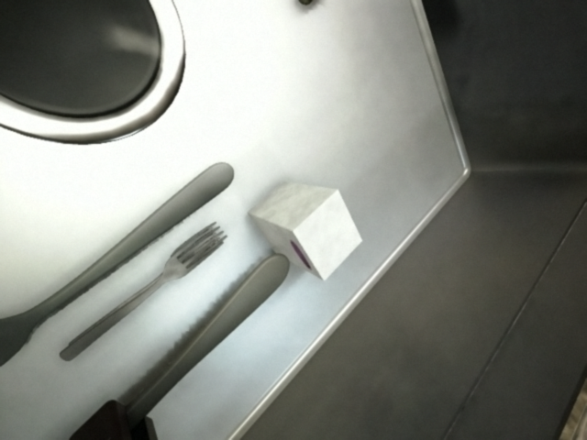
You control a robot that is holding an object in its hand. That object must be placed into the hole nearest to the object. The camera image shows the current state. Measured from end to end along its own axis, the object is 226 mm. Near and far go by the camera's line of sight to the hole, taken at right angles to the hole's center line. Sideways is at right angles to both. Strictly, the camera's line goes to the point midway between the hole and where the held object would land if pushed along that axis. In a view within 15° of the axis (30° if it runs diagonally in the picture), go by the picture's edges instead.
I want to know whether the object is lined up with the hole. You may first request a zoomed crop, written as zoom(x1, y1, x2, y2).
zoom(170, 160, 360, 350)
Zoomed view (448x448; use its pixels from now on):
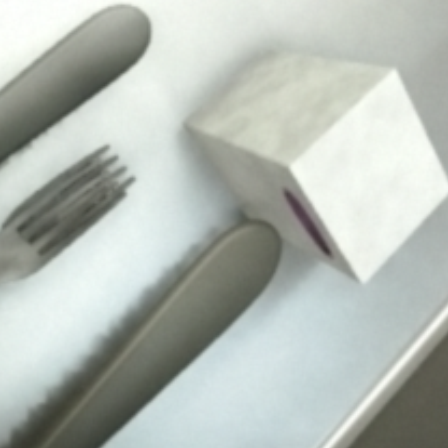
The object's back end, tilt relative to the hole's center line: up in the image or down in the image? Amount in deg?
down, 1°
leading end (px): x=275, y=228
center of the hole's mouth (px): x=307, y=223
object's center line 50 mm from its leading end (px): x=113, y=391
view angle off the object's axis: 78°
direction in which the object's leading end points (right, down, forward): [0.69, -0.65, 0.31]
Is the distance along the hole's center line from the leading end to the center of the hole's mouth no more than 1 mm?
no
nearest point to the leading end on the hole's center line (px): x=288, y=242
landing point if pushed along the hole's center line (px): x=295, y=210
